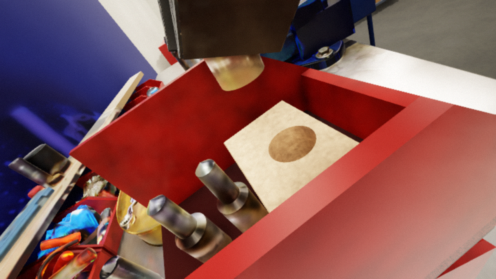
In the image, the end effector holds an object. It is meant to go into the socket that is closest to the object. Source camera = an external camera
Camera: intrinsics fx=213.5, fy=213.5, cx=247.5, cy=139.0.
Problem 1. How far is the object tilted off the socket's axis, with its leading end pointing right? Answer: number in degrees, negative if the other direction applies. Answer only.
-1

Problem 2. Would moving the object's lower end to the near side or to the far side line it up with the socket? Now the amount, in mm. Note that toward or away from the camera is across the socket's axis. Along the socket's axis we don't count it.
near side, 5 mm

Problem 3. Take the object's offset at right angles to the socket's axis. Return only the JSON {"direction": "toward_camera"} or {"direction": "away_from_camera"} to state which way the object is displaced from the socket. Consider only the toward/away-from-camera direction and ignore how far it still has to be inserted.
{"direction": "away_from_camera"}

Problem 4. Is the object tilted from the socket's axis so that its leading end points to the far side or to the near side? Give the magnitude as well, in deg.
far side, 1 deg

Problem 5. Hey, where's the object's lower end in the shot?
[242, 75]

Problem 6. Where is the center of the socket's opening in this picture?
[291, 142]

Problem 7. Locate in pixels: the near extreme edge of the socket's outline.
[300, 158]

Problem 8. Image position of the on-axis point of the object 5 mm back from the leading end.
[234, 61]

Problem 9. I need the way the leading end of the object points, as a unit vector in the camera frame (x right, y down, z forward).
[0.44, 0.68, 0.59]

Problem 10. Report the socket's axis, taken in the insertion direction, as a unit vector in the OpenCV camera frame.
[0.45, 0.68, 0.57]

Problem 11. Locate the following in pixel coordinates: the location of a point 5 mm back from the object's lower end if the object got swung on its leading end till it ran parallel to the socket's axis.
[234, 61]

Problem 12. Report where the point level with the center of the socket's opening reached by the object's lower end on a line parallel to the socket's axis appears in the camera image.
[277, 140]

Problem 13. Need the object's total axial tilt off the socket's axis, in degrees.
1 deg
